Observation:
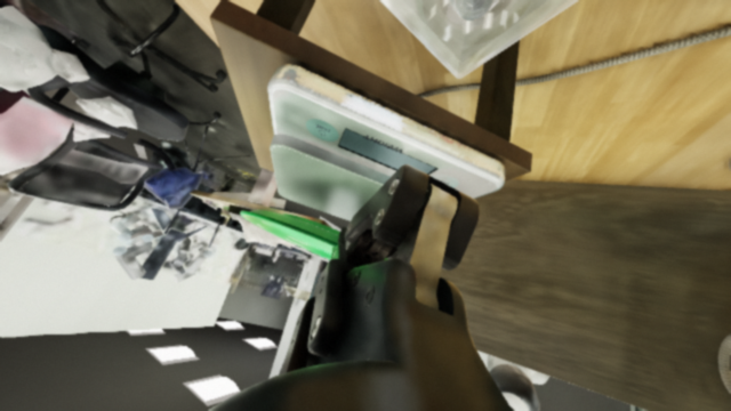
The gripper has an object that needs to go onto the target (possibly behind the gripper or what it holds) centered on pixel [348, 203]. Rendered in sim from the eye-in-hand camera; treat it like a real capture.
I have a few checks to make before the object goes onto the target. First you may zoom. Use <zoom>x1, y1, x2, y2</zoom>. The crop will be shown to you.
<zoom>200, 40, 540, 380</zoom>
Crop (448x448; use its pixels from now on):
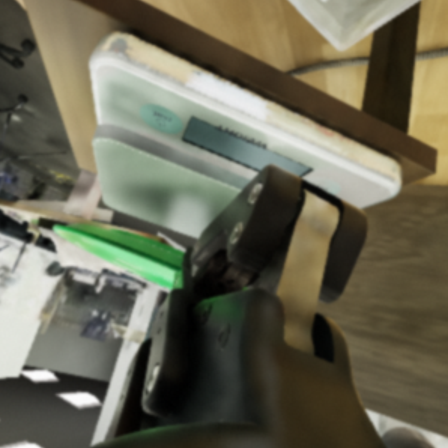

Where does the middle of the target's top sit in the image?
(195, 215)

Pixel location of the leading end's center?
(178, 263)

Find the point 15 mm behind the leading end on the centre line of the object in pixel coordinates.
(170, 281)

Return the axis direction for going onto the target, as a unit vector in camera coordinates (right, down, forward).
[0.27, -0.92, 0.30]

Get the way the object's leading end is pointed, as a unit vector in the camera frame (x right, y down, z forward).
[0.37, -0.88, 0.31]

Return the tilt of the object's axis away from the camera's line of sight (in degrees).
82.6 deg

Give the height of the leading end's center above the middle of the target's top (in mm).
39.0 mm

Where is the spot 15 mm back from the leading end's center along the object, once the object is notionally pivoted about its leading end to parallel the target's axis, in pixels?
(172, 282)

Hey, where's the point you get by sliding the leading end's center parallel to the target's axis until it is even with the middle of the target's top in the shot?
(193, 217)

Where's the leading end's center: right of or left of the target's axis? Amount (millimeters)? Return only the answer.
Left, 1.2 mm

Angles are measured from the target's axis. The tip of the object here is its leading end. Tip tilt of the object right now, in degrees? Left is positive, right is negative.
-6.2°

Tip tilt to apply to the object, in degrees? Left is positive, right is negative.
+6.2°

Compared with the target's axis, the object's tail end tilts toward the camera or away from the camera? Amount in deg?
0.0 deg

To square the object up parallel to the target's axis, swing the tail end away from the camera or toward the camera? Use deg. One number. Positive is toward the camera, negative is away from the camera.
0.0

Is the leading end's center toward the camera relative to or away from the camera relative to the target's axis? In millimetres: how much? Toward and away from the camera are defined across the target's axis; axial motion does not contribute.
Can't tell exactly from this view: probably between 4.0 mm away and 21.0 mm away. I'd look again from closer, or from another side.
